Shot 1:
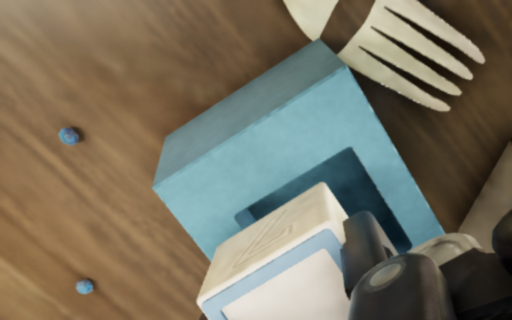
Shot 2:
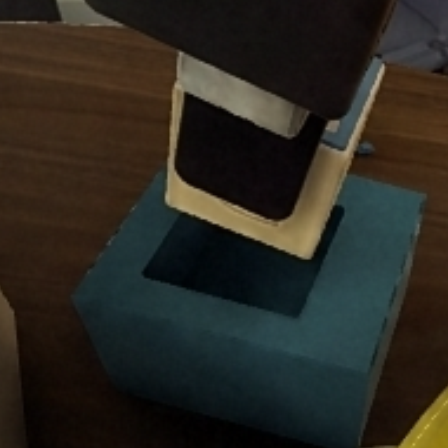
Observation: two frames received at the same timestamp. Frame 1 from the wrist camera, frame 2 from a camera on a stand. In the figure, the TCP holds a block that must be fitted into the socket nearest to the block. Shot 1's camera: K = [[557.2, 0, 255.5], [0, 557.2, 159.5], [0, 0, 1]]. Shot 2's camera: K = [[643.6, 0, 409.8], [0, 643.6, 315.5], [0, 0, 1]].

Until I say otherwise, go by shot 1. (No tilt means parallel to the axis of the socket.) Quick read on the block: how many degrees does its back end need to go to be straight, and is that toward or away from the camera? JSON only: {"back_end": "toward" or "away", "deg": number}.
{"back_end": "away", "deg": 11}

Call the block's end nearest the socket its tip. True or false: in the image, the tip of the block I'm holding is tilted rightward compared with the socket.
True

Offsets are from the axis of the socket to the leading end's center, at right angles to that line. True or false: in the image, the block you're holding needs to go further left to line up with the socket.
False

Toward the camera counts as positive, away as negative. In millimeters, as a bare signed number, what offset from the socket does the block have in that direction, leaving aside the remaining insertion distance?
-1.1

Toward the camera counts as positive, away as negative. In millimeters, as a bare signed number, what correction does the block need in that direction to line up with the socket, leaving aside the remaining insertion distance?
1.1

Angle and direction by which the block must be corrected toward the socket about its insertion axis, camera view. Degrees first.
2° clockwise

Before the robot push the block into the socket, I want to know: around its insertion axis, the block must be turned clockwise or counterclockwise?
Clockwise

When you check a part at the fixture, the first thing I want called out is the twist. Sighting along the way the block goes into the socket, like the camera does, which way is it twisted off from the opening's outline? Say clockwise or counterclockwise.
counterclockwise
